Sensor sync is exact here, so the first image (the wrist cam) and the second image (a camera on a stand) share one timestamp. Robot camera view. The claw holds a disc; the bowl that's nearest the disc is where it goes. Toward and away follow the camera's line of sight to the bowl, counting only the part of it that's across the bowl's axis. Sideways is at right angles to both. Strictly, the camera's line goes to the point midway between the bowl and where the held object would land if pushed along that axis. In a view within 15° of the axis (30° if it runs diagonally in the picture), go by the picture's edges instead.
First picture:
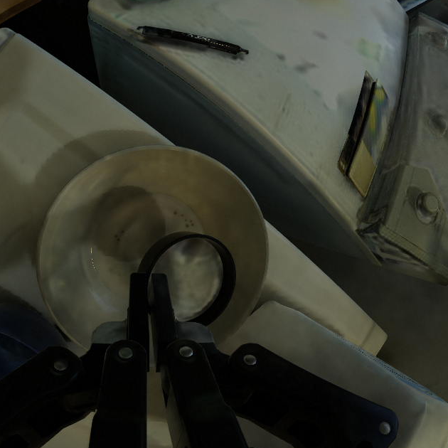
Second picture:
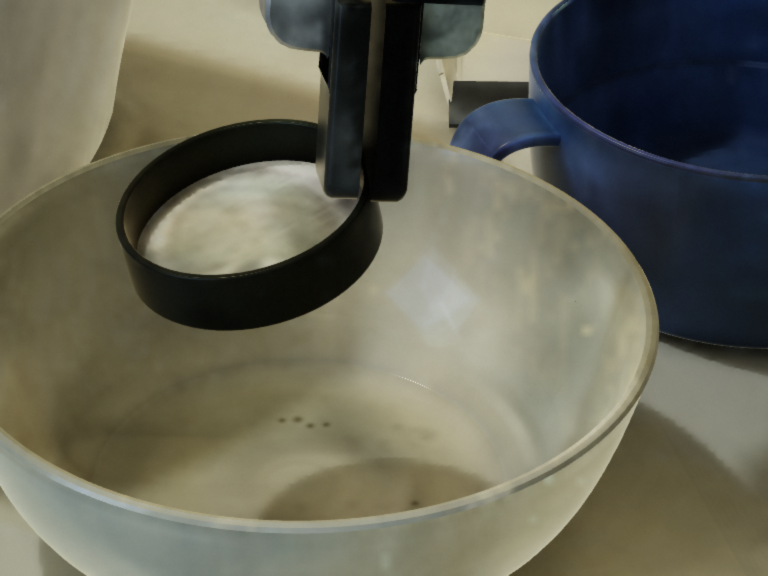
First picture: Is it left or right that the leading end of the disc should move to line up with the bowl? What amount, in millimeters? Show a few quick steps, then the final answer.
Leading end at [182, 278], bowl at [160, 273]
Gap along the axis ≈ 14.0 mm
Pushed straight in, it lands at [175, 269]
Its miss has a component of 14.7 px right
Scale that way ≈ 1.78 px/mm
Offset = 14.7 / 1.78 = 8.3 mm
Final answer: left, 8.3 mm
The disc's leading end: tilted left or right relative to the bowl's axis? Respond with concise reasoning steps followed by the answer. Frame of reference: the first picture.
Leading end at [182, 278]
10 mm back along its center line: [191, 284]
If it were straight, that would be at [187, 286]
The difference has a component of 4.5 px right
At about 2.1 px/mm, that's 4.5 / 2.1 = 2.1 mm
Its rear end leans asin(2.1 / 10) = 12° that way, so its leading end points left
Final answer: left
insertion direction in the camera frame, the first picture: [-0.24, -0.08, 0.97]
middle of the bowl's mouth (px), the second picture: [299, 302]
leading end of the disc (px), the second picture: [257, 248]
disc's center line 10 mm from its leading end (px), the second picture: [246, 207]
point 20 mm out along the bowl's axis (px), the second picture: [300, 215]
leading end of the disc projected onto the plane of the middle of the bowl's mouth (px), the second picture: [257, 309]
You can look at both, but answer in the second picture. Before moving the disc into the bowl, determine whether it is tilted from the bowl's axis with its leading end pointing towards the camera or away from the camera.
away
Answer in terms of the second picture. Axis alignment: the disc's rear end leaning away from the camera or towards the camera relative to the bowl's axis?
towards
